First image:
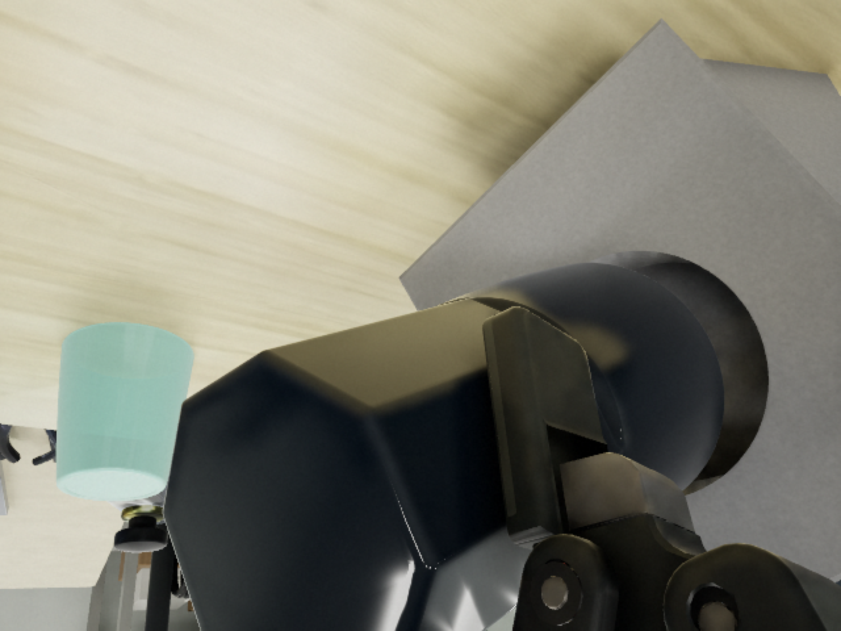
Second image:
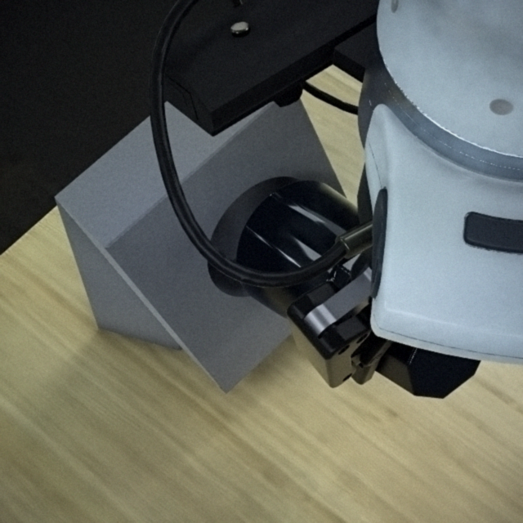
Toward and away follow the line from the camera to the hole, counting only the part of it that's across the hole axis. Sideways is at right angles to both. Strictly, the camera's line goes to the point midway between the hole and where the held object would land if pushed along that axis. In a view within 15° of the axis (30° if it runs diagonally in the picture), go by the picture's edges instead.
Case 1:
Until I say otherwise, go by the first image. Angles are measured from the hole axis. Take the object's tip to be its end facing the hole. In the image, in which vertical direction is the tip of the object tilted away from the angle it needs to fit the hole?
Up
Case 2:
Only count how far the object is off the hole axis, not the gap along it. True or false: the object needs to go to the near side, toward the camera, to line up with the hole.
True
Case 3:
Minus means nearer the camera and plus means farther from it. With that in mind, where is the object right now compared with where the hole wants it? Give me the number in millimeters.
+8 mm
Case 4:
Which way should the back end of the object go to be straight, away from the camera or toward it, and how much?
Away from the camera, 2 degrees.
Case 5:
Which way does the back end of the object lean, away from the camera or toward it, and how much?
Toward the camera, 2 degrees.
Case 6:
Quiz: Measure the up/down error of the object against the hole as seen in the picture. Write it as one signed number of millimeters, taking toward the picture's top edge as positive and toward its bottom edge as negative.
-3 mm
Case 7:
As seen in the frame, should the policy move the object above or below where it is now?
Above
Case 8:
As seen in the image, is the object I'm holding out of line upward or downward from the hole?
downward
